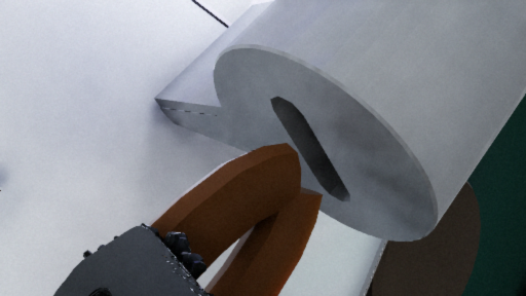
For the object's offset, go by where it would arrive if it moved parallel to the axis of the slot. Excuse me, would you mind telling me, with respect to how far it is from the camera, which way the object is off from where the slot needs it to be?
Too near the camera

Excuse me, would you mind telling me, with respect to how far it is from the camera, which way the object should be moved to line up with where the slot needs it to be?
Farther from the camera
